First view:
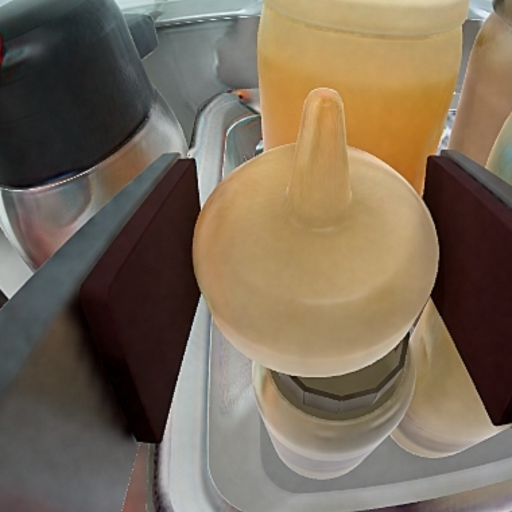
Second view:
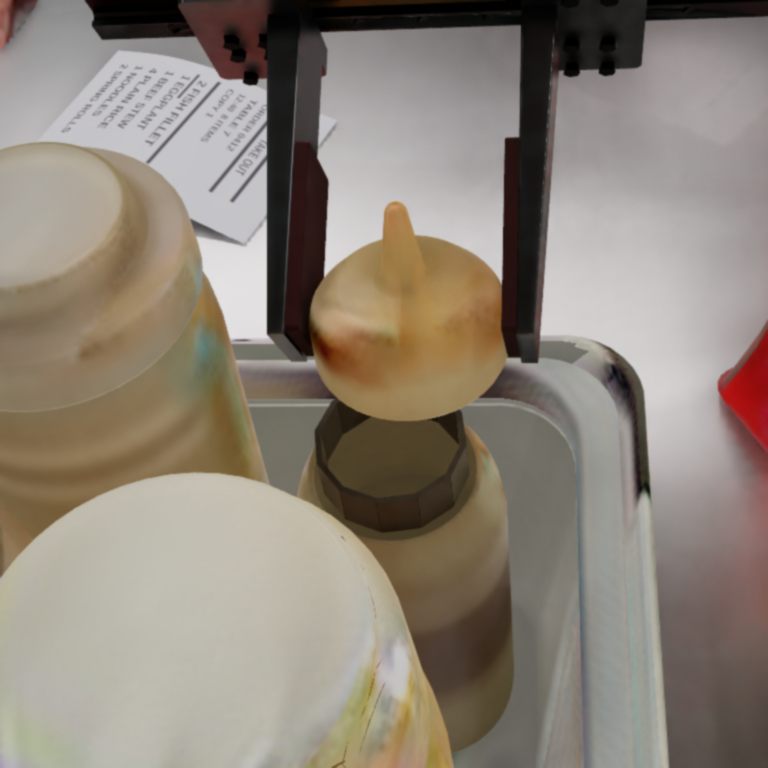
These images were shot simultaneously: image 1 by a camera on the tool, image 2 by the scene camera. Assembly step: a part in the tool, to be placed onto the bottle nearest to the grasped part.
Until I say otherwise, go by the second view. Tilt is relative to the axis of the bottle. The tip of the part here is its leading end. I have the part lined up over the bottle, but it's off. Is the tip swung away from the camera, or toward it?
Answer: Toward the camera.

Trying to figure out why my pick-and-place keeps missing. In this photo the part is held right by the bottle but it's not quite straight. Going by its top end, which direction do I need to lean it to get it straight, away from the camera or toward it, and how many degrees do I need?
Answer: Toward the camera, 5°

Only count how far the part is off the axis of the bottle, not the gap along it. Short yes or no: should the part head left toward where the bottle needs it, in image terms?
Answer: Yes

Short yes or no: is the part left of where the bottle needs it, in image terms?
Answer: No

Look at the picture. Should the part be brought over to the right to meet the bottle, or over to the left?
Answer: left
